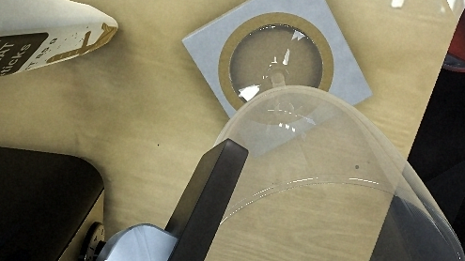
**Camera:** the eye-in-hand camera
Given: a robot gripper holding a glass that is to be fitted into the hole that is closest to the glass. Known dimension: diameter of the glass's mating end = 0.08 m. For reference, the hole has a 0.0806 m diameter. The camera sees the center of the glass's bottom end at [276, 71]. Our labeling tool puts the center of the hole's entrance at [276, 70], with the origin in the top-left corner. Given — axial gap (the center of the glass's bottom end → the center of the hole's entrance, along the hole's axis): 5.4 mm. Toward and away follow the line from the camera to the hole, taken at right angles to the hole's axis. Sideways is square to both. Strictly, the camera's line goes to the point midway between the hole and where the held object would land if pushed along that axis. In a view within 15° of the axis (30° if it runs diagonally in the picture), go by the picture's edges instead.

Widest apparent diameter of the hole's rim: 94 px
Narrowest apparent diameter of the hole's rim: 90 px
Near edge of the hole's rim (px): [257, 28]
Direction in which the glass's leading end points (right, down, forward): [0.00, -0.27, 0.96]
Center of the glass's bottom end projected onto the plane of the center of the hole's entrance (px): [275, 69]
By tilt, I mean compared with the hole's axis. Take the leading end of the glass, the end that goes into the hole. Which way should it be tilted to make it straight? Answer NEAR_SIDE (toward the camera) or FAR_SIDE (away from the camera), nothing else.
FAR_SIDE
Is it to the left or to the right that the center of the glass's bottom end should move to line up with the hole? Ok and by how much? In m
Right, 0.0004 m
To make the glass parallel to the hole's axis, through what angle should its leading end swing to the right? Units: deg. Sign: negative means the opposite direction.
-3
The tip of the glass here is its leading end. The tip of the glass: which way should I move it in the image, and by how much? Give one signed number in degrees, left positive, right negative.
3°
